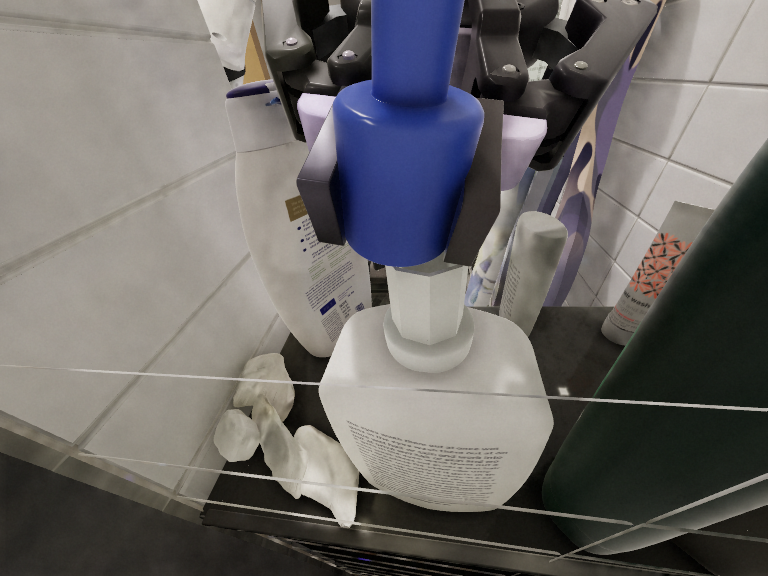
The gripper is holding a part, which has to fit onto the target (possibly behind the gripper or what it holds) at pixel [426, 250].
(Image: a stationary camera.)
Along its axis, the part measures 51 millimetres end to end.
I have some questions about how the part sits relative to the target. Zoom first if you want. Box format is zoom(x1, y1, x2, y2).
zoom(150, 0, 580, 430)
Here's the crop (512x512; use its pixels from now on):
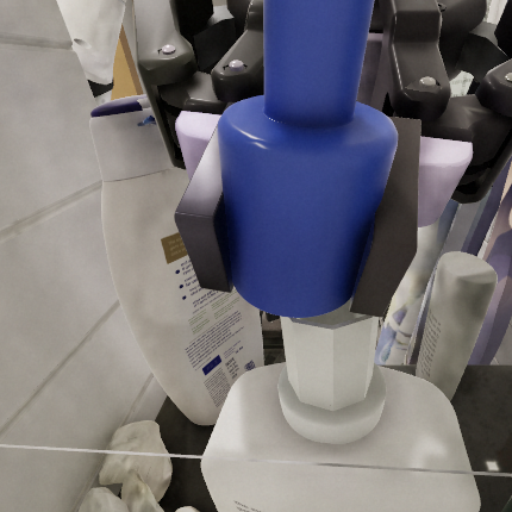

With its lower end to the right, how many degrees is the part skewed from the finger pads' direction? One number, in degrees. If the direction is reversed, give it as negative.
0

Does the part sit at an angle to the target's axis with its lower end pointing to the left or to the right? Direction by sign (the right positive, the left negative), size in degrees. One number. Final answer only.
-9

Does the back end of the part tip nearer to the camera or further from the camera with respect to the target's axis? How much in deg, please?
Nearer, 11 deg

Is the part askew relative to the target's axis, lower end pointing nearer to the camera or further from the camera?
Further

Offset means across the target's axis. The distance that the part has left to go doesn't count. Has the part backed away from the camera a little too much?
Yes

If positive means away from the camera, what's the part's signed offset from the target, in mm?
+1.2 mm

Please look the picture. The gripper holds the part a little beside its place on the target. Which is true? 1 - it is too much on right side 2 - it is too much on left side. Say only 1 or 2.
2

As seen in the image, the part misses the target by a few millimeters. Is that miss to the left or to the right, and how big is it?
To the left, 8.0 mm
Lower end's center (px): [294, 272]
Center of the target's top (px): [329, 298]
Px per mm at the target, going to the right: 4.1
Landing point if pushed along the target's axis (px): [296, 298]
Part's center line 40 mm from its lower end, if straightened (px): [274, 41]
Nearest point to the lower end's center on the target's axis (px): [328, 272]
